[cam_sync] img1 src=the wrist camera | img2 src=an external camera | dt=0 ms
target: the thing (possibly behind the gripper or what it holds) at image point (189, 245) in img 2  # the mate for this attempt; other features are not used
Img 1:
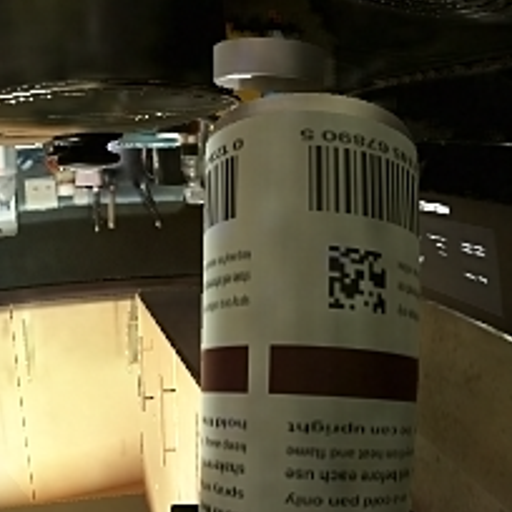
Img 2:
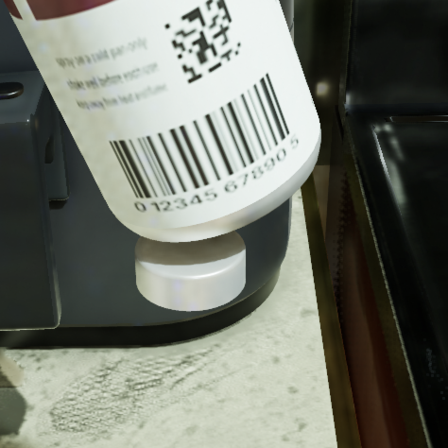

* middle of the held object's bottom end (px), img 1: (311, 134)
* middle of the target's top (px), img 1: (269, 85)
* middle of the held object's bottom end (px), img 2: (217, 176)
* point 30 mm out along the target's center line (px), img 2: (186, 128)
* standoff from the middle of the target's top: 11 mm
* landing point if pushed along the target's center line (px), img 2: (217, 216)
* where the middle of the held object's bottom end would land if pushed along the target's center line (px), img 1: (312, 93)

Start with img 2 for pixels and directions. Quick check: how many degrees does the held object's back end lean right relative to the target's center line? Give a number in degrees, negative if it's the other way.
-19.1

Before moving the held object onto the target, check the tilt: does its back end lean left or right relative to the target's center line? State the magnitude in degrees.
19.1° left

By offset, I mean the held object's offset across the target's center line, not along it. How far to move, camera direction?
13 mm toward the camera.

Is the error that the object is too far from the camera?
Yes

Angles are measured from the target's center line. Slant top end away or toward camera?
away
